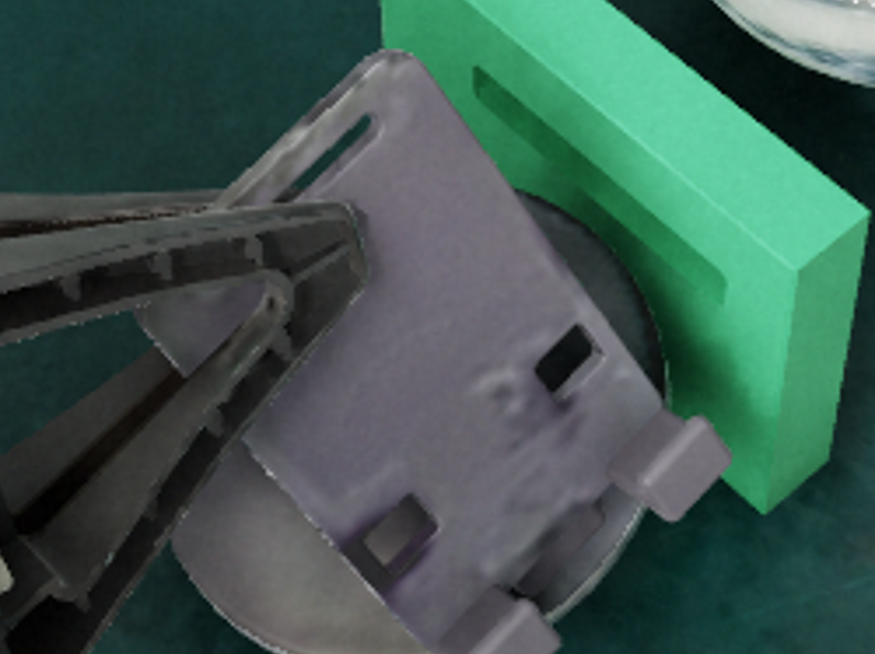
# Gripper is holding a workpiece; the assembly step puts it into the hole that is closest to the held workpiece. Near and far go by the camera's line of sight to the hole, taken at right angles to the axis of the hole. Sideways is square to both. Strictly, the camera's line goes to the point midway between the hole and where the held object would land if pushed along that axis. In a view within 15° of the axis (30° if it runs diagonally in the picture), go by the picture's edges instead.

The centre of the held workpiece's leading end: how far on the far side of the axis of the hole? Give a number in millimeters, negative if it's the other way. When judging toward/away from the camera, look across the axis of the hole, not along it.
5.9
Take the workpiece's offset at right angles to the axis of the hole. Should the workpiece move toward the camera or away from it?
toward
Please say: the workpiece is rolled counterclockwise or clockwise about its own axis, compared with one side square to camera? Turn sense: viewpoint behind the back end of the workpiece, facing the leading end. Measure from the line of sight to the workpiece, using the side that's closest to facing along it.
counterclockwise
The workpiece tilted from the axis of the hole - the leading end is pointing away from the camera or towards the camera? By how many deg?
towards, 12 degrees
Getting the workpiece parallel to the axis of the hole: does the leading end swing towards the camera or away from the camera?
away
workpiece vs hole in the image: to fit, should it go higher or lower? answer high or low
high
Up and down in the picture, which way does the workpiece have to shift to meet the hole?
Up
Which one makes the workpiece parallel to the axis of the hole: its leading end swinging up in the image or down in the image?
down
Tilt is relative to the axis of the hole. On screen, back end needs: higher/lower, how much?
Higher, 8°
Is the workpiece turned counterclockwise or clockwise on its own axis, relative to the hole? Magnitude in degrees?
clockwise, 1 degree
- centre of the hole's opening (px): (594, 182)
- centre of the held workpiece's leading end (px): (592, 233)
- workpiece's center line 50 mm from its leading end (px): (384, 443)
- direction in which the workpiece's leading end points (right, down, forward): [0.69, -0.67, 0.27]
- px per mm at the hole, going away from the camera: 2.5
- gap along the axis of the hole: 3.3 mm
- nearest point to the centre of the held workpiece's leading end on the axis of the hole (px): (580, 193)
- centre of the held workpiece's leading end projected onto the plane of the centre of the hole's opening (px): (606, 223)
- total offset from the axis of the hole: 9.0 mm
